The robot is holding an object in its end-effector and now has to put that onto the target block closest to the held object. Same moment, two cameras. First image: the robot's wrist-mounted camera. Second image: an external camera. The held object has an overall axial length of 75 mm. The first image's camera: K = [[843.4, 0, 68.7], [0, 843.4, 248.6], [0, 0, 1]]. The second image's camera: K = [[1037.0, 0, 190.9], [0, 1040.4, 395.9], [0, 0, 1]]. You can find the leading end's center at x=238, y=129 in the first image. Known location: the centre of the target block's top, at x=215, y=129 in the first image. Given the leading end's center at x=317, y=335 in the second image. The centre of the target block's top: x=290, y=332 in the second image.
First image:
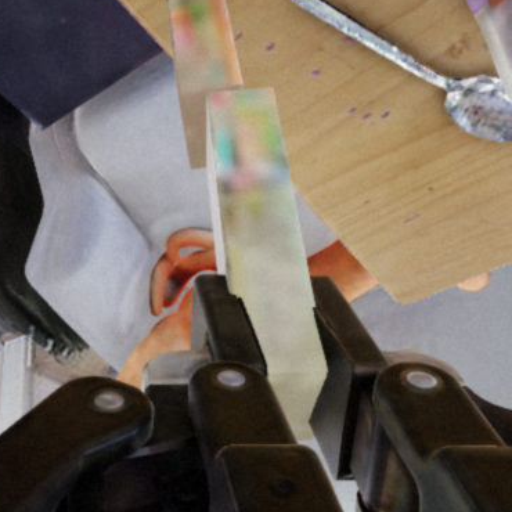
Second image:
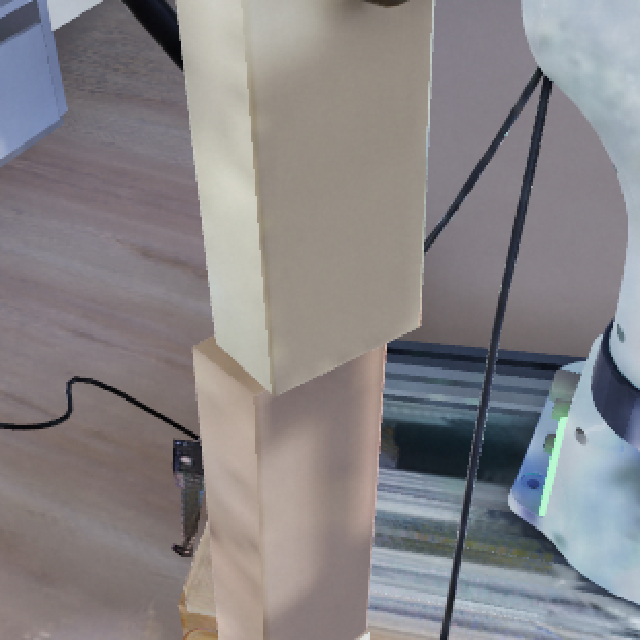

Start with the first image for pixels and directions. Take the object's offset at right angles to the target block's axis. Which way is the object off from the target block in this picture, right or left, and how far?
Right, 5 mm
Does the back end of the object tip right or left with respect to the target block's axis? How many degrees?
left, 1°
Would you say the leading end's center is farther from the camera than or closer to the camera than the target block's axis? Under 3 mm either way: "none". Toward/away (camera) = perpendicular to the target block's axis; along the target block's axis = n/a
none
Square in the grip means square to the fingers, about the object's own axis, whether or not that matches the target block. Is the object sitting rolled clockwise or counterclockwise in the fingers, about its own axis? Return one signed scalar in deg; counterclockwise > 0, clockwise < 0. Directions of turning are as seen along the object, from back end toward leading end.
7
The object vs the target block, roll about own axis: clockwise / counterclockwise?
clockwise
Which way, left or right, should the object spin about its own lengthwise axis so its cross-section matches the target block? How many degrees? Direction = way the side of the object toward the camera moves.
left, 6°
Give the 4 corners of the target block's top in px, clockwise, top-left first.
x=177, y=94, x=243, y=82, x=250, y=162, x=190, y=171
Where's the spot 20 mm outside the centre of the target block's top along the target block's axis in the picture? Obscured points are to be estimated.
x=224, y=188
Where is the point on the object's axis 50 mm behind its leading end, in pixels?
x=263, y=297
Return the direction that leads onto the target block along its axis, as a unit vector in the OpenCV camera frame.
[0.01, -0.75, 0.66]
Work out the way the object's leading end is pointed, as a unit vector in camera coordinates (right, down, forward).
[0.03, -0.76, 0.65]
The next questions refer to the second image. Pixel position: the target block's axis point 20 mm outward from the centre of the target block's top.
x=287, y=212
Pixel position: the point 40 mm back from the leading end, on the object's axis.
x=311, y=59
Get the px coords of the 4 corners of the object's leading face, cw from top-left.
x=214, y=343, x=355, y=279, x=422, y=328, x=274, y=399
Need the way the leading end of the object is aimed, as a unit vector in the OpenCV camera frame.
[0.10, 0.75, 0.65]
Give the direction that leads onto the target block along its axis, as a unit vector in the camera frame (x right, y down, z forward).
[0.08, 0.75, 0.66]
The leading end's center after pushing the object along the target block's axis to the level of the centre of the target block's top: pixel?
x=317, y=347
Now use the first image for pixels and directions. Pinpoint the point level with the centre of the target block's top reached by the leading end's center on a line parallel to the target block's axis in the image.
x=237, y=124
